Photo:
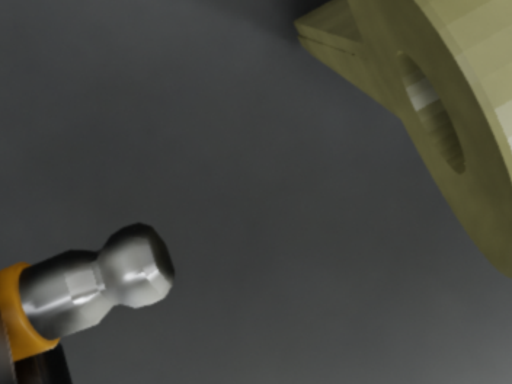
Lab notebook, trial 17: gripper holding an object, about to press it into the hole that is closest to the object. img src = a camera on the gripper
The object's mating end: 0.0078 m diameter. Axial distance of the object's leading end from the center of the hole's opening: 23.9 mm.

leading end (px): (162, 255)
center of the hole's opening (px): (430, 112)
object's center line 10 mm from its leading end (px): (53, 299)
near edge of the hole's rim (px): (443, 105)
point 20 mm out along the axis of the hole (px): (212, 230)
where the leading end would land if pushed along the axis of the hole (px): (438, 108)
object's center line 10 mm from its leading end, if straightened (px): (54, 309)

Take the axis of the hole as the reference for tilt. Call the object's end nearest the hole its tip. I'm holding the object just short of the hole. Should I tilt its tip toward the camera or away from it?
Away from the camera.

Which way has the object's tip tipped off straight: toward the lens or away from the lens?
Toward the lens, by 4°.

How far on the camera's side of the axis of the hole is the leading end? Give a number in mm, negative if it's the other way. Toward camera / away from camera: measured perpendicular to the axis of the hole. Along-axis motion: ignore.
3

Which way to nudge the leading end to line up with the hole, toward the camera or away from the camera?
away

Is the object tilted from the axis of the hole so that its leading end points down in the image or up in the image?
down
